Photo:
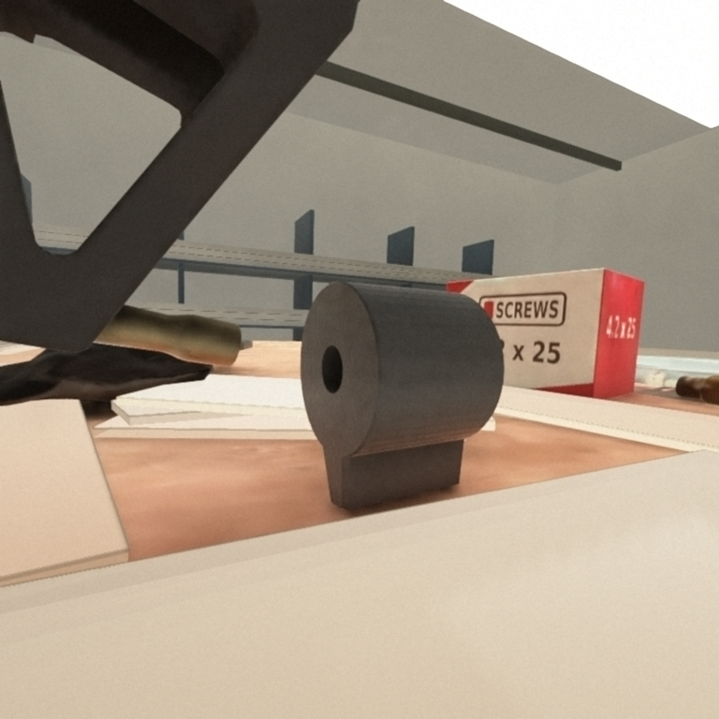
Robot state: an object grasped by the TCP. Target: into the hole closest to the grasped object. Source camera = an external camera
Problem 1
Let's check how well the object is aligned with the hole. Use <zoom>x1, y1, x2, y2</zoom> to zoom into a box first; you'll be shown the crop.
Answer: <zoom>80, 180, 410, 510</zoom>
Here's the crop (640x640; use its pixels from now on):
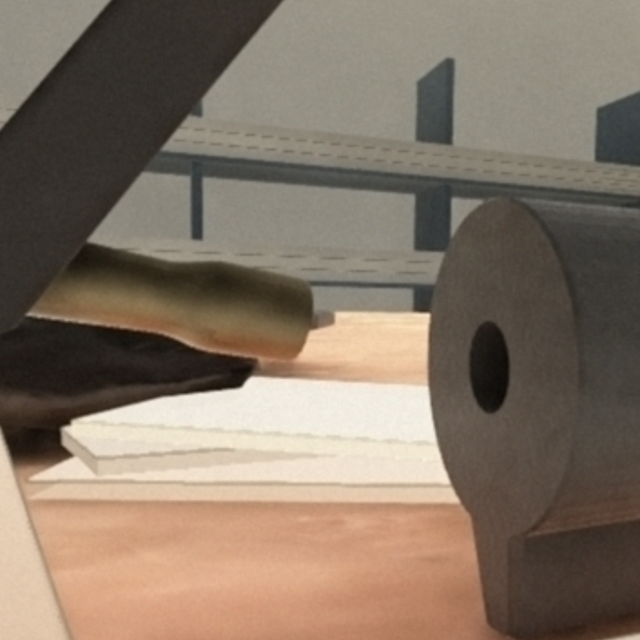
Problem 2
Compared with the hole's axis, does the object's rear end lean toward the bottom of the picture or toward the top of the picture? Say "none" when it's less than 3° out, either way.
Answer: up
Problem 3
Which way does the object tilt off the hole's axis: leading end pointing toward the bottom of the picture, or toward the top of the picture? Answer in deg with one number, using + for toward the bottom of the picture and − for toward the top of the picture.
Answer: 10
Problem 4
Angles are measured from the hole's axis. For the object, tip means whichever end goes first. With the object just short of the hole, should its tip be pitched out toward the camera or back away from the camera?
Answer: Out toward the camera
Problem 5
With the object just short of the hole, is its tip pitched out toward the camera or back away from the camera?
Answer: Back away from the camera
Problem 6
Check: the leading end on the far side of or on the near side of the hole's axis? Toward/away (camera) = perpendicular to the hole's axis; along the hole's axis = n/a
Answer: far side
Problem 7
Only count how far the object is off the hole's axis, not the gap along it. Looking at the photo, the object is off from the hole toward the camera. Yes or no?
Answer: No
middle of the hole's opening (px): (488, 367)
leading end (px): (298, 320)
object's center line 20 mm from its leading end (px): (106, 286)
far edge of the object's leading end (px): (283, 321)
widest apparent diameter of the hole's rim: 94 px
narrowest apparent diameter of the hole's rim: 41 px
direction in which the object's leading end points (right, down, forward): [0.77, 0.15, 0.62]
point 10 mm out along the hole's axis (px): (416, 369)
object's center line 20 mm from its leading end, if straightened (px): (101, 320)
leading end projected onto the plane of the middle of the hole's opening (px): (483, 321)
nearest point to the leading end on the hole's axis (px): (301, 373)
